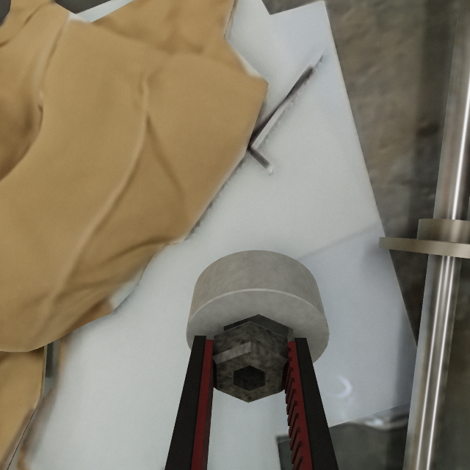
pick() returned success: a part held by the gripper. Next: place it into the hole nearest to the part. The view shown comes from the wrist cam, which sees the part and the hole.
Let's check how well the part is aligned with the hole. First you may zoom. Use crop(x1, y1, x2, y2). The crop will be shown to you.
crop(170, 250, 350, 430)
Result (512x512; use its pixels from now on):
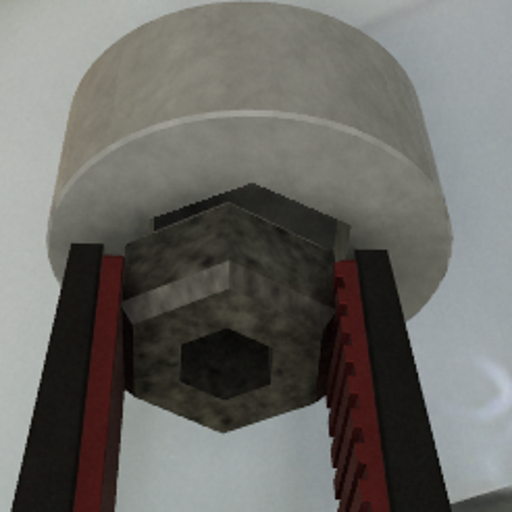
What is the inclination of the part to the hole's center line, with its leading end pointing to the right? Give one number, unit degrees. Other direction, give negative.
0
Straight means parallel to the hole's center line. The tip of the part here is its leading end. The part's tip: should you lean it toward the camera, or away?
toward
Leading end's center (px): [225, 279]
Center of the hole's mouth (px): [247, 259]
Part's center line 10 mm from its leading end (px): [225, 332]
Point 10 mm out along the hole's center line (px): [249, 315]
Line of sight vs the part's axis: 47°
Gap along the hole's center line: 4.0 mm
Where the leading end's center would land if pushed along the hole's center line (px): [225, 258]
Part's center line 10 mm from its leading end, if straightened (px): [225, 338]
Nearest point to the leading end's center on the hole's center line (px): [248, 280]
